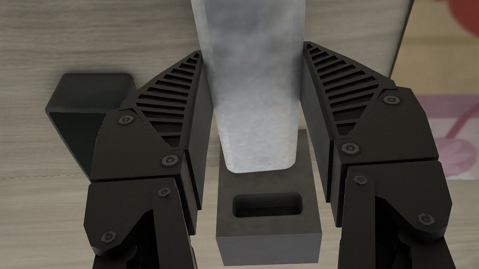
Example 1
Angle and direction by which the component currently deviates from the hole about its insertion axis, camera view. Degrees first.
2° counterclockwise
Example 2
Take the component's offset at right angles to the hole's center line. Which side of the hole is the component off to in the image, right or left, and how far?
Left, 2.2 mm
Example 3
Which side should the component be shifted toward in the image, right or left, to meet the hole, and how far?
Right, 2.2 mm
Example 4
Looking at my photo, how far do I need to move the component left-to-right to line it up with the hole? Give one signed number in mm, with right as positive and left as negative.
+2.2 mm
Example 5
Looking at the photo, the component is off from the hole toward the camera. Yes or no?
No
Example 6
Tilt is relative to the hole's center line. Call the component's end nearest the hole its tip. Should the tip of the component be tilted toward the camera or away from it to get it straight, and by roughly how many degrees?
Toward the camera, 5°
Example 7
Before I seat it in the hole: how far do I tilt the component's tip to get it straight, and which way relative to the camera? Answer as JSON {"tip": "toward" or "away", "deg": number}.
{"tip": "toward", "deg": 5}
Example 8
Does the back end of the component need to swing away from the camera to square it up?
Yes
